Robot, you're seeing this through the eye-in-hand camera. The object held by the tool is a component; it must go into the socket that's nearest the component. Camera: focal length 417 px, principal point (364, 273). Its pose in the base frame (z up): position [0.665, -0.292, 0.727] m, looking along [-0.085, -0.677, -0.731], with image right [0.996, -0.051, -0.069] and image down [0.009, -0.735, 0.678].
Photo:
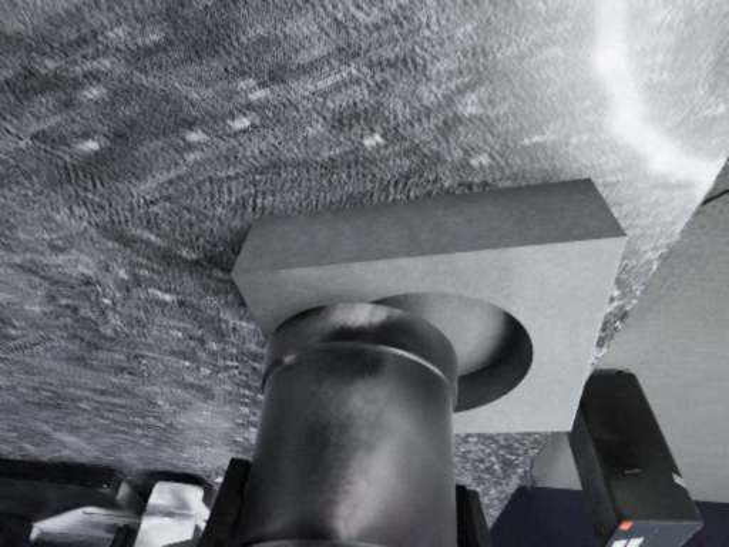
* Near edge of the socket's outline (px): (433, 290)
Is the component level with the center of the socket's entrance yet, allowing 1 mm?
Yes
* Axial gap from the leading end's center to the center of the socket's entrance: 0.3 mm
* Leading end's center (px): (360, 365)
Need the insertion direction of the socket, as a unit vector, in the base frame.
[0.00, 0.00, -1.00]
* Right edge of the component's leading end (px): (457, 369)
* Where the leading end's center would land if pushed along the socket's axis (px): (360, 365)
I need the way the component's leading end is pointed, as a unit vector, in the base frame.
[0.00, 0.00, -1.00]
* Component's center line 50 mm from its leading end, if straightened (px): (348, 501)
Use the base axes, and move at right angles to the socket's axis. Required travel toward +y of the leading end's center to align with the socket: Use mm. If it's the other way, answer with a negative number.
2.6
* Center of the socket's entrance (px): (425, 363)
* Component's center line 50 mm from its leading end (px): (348, 501)
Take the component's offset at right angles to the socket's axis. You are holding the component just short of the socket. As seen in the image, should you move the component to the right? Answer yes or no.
Yes
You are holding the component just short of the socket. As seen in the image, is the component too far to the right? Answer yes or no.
No
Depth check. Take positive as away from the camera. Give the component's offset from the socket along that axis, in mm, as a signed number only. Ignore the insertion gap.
+3.0
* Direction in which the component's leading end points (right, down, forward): [0.07, -0.68, 0.73]
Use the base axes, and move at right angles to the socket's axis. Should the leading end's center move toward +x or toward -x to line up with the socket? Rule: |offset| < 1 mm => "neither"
+x
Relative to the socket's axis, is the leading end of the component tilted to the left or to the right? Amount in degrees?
0°
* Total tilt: 0°
